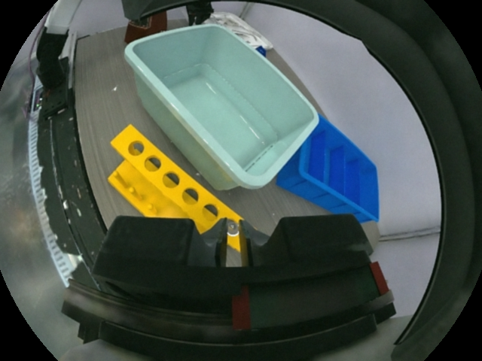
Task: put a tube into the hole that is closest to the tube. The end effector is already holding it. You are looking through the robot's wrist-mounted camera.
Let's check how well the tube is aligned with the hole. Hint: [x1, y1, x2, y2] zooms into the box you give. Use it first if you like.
[200, 170, 300, 270]
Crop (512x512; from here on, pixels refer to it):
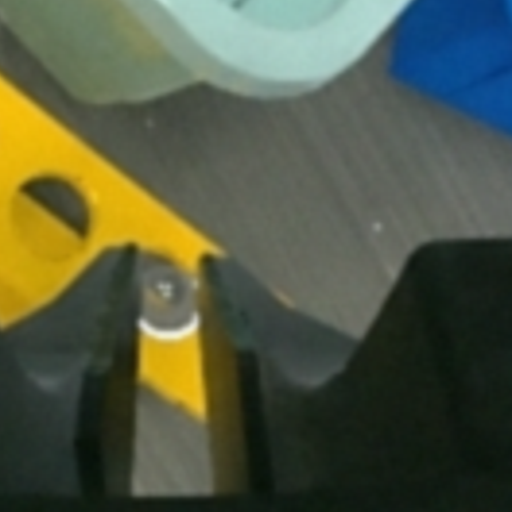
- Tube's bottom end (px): [164, 289]
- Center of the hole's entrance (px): [156, 291]
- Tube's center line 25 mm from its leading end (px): [165, 292]
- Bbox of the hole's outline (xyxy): [114, 248, 197, 334]
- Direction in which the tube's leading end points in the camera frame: [-0.05, 0.23, 0.97]
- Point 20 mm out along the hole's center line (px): [187, 288]
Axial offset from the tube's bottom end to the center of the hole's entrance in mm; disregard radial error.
Unclear at this size: roughly 0 to 20 mm. A closer look would settle it.
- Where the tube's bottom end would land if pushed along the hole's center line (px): [157, 289]
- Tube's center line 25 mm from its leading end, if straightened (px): [205, 285]
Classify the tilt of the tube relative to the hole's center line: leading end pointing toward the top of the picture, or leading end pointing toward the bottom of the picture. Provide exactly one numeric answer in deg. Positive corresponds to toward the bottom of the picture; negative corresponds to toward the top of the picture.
-2
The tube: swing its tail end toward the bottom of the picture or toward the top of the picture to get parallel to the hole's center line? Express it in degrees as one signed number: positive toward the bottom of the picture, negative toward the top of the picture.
-2
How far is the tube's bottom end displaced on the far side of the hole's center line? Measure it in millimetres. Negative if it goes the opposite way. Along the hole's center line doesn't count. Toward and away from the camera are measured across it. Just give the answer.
0.2
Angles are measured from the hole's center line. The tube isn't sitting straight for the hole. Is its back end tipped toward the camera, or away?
Toward
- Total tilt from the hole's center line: 21°
